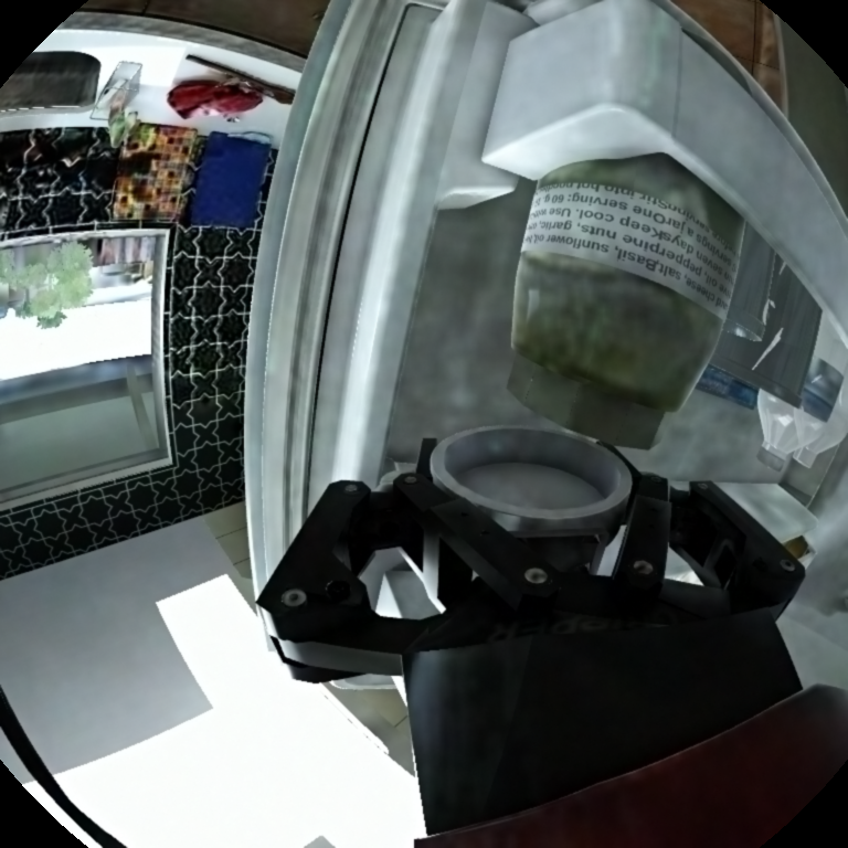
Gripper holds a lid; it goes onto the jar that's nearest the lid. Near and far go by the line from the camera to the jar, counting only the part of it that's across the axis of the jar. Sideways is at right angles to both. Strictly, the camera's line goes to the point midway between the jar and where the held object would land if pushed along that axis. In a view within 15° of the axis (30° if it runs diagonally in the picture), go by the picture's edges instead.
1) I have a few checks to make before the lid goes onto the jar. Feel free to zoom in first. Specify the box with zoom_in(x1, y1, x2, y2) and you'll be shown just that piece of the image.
zoom_in(320, 280, 830, 790)
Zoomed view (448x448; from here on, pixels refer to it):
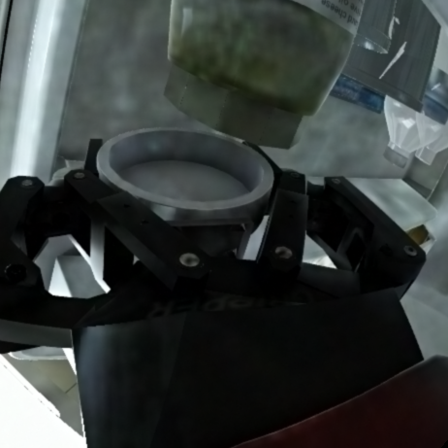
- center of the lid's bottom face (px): (186, 158)
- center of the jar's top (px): (231, 113)
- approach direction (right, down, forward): [0.21, -0.89, -0.41]
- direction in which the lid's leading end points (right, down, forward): [0.01, -0.94, -0.34]
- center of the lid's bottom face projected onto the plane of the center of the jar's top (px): (201, 119)
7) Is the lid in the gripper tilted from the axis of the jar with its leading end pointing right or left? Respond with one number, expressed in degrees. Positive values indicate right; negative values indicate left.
-12
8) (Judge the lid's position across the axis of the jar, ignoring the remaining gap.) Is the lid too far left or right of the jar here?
left
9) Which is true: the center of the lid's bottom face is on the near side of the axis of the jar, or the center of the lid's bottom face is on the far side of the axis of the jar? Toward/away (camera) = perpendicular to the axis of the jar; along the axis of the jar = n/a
near side
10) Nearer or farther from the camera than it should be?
nearer
